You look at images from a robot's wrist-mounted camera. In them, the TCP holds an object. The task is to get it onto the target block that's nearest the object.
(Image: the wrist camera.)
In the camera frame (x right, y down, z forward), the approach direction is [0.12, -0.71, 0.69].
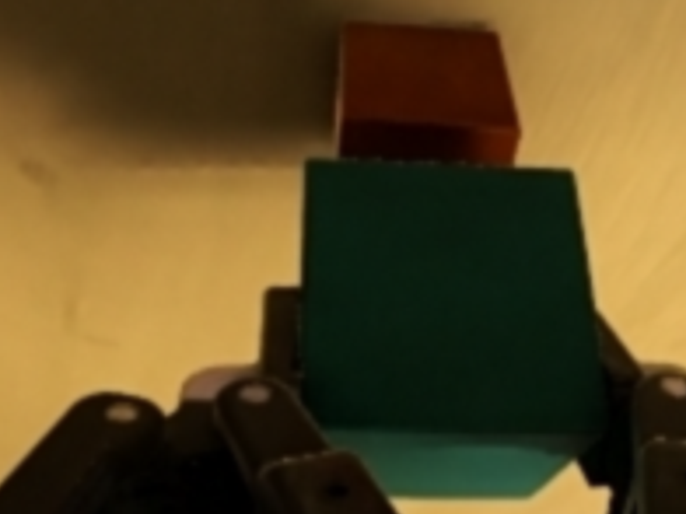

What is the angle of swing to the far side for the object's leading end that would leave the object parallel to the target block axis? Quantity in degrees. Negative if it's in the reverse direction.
+14
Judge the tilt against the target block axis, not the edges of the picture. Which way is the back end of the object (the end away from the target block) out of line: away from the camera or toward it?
Away from the camera
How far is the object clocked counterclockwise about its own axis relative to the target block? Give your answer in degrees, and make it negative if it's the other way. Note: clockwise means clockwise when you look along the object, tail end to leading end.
0
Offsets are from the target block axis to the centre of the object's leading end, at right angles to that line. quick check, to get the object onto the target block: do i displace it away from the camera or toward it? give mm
away from the camera, 7.2 mm
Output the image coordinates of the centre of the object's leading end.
[425, 228]
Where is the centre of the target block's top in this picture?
[422, 190]
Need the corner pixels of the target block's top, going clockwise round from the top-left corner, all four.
[340, 116], [525, 129], [492, 255], [329, 245]
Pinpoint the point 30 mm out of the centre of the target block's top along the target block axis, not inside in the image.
[428, 293]
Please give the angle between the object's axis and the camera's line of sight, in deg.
60°
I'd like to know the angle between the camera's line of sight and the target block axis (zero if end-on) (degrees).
43°
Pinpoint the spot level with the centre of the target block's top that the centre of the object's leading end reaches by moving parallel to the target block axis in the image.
[421, 166]
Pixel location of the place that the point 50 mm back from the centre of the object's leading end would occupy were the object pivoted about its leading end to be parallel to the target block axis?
[434, 443]
